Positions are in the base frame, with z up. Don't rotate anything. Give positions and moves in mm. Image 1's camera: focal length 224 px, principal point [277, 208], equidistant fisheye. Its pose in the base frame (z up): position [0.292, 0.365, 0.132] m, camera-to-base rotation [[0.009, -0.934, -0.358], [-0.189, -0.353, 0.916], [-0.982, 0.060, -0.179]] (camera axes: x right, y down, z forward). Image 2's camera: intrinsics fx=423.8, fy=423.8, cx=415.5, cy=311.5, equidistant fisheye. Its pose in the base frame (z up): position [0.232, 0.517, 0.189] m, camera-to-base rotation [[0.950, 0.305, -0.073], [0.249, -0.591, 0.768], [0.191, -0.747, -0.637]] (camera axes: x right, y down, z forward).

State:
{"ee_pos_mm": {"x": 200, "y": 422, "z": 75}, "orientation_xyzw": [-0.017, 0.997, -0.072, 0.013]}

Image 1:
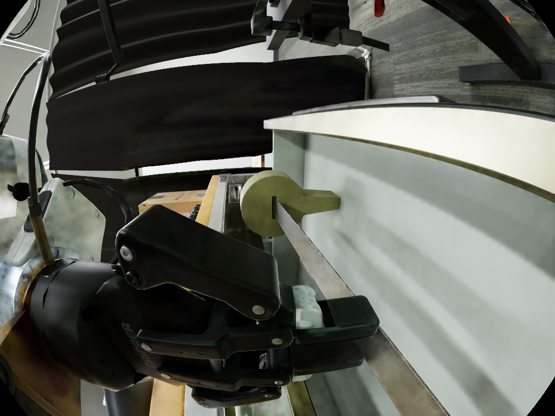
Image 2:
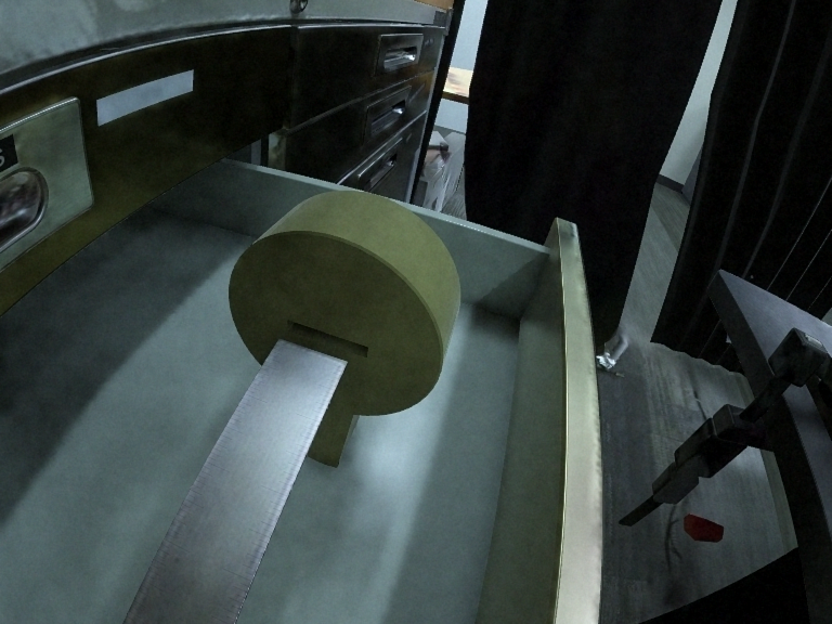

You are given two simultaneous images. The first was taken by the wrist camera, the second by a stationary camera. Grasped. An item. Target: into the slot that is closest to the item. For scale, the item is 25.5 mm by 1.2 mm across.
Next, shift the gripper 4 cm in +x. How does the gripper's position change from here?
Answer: {"x": 40, "y": 0, "z": 0}
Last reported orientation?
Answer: [-0.017, 0.997, -0.072, 0.013]
